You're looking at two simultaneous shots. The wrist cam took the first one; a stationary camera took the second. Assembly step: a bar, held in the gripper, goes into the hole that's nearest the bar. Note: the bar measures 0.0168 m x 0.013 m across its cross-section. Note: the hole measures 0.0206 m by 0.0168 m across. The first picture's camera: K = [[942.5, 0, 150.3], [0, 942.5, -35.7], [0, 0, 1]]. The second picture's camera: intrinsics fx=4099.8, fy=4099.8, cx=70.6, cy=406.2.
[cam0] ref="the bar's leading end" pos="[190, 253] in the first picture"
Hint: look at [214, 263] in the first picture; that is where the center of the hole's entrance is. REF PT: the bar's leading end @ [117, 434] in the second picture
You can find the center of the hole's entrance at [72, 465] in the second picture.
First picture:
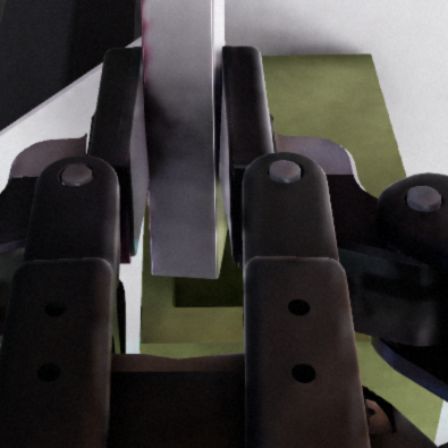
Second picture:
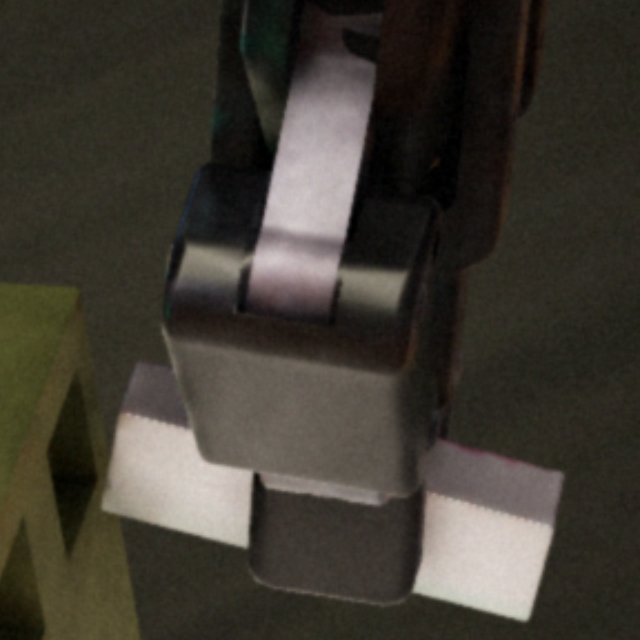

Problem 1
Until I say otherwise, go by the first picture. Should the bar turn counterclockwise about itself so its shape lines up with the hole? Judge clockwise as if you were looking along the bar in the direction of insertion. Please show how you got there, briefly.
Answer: Across its leading end, its midline runs from [158, 250] to [223, 255]
Matched to the hole, that would run from [157, 253] to [223, 252]
So it's rolled about 9° clockwise
Answer: yes
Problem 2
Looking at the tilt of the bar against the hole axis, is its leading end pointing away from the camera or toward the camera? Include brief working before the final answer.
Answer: If it were straight, the bar would be seen about 40° from end-on
It's seen about 56° from end-on
Its tail end leans 56 - 40 = 16° away from the camera, so its leading end points toward the camera
Answer: toward
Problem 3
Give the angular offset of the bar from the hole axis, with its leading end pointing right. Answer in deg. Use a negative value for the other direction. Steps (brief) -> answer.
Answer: Leading end at [190, 253]
50 mm back along its center line: [183, 14]
If it were straight, that would be at [185, 51]
The difference has a component of 2.7 px left
At about 5.74 px/mm, that's 2.7 / 5.74 = 0.5 mm
Its tail end leans asin(0.5 / 50) = 1° that way, so its leading end points right
Answer: 1
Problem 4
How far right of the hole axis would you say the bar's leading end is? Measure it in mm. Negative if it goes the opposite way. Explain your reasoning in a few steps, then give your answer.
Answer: Leading end at [190, 253], hole at [214, 263]
Gap along the axis ≈ 5.2 mm
Pushed straight in, it lands at [191, 271]
Its miss has a component of 23.2 px left
Scale that way ≈ 5.0 px/mm
Offset = 23.2 / 5.0 = 4.6 mm
Answer: -4.6
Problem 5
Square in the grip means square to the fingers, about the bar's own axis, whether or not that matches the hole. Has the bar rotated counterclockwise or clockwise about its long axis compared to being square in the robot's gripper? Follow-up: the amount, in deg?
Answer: 8° clockwise
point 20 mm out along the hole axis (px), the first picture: [213, 192]
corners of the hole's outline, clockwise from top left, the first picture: [172, 224], [252, 223], [260, 306], [172, 307]
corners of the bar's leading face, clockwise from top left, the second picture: [137, 357], [117, 456], [97, 511], [117, 411]
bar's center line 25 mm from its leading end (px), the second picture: [300, 482]
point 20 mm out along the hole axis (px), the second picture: [219, 475]
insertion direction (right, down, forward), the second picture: [-0.96, -0.06, 0.27]
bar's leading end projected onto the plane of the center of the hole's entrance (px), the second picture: [79, 431]
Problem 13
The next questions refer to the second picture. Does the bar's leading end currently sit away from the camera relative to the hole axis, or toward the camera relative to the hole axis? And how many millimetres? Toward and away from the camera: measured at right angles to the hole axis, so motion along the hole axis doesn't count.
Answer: 2.2 mm away
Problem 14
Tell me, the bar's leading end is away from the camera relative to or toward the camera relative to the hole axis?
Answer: away
